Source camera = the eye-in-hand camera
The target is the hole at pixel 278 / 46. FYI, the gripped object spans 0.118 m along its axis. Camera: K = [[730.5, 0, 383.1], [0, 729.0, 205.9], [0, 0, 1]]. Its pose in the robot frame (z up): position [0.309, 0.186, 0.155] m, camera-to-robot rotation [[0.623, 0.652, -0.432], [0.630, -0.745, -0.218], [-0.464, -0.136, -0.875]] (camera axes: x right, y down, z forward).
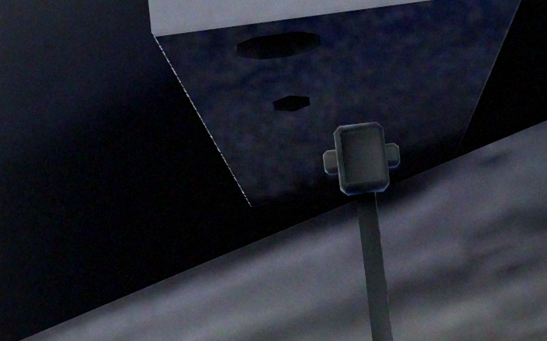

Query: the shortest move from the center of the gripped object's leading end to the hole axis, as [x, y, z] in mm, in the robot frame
[-4.8, -7.1, 4.6]

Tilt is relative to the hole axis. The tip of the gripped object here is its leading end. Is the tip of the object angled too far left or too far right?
Too far right

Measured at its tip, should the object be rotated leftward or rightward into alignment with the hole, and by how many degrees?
Leftward, 5°

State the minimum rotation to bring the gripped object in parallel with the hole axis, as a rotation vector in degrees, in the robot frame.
[-2, -4, 8]

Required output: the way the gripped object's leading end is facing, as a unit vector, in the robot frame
[-0.74, 0.67, 0.07]

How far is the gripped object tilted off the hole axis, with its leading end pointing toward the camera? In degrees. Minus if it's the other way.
8

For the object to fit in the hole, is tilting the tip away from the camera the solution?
Yes

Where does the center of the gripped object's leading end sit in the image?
(358, 125)

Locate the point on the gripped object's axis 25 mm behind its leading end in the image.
(370, 299)

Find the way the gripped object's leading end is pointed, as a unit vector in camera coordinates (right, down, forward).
[-0.07, -0.99, 0.11]

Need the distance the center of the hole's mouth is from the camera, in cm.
11.2 cm

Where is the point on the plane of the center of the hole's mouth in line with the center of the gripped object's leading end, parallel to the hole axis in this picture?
(343, 36)

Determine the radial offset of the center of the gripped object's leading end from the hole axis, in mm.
9.7 mm
